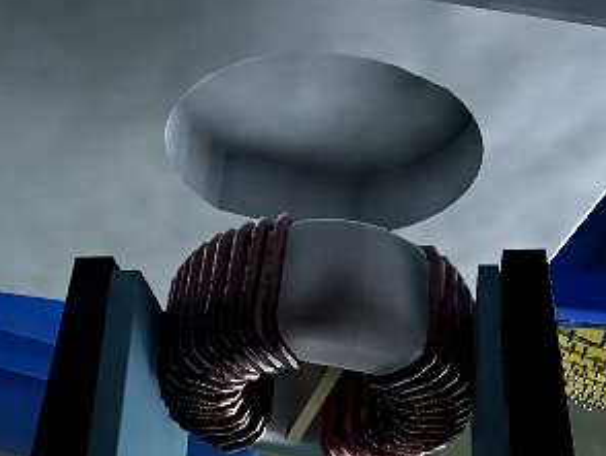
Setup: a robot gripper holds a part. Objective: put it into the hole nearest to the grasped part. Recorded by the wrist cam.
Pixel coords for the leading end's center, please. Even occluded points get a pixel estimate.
(321, 292)
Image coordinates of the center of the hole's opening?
(321, 156)
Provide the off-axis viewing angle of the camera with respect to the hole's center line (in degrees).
55 degrees
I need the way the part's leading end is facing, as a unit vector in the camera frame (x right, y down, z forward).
[0.09, -0.85, 0.52]
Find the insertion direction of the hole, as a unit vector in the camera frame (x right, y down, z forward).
[0.10, -0.90, 0.42]
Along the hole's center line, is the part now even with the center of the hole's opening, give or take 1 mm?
no
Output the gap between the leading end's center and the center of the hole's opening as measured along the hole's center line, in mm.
20 mm
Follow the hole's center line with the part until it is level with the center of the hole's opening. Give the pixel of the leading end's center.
(331, 155)
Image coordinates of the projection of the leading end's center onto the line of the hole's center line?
(311, 293)
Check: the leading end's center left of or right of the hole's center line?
right
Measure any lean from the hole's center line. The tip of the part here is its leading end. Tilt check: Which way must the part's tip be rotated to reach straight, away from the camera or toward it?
The tip must be rotated 6° toward the camera.
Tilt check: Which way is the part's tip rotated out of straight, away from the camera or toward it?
The tip is rotated 6° away from the camera.
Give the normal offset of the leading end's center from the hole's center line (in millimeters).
1 mm
